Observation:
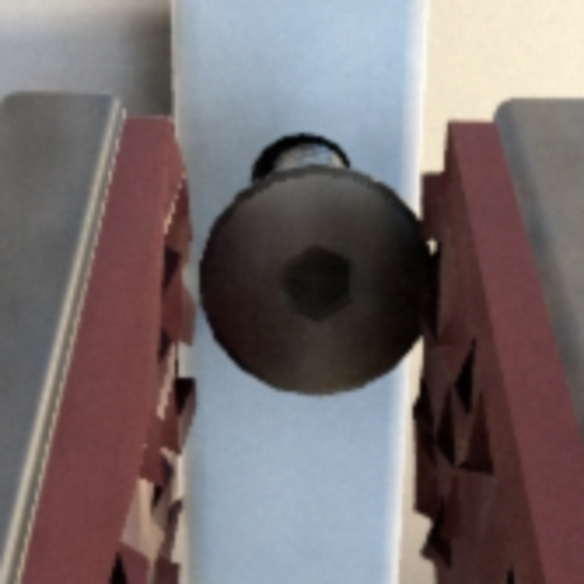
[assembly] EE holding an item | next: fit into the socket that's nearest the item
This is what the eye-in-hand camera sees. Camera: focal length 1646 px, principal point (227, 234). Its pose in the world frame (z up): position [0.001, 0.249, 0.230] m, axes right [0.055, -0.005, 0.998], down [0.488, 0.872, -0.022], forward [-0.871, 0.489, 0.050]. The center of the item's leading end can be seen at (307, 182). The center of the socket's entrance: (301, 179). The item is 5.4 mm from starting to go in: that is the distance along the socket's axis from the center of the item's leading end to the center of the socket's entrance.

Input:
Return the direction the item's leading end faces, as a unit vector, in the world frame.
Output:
[-0.95, 0.30, 0.09]
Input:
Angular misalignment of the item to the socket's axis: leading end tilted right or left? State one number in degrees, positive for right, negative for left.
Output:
1
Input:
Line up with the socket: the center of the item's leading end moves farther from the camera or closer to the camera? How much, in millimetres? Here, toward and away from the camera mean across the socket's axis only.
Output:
Farther, 2.6 mm
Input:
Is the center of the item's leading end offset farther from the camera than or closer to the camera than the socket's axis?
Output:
Closer
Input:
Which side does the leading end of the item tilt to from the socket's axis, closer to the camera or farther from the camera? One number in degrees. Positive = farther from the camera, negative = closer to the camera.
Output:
18
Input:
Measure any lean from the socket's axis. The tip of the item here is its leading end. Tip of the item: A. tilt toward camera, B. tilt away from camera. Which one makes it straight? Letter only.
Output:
A
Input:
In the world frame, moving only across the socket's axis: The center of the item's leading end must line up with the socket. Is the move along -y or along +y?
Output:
+y
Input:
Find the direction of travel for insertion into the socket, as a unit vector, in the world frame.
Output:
[-1.00, 0.00, 0.00]
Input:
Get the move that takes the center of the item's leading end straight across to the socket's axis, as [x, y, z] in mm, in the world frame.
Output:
[0.0, 2.6, 0.2]
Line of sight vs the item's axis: 10°
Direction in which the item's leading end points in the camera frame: [0.03, -0.20, 0.98]
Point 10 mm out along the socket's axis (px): (317, 260)
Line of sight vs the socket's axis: 28°
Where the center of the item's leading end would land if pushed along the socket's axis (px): (299, 142)
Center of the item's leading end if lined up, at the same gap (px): (309, 221)
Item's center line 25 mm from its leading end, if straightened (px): (360, 436)
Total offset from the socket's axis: 2.6 mm
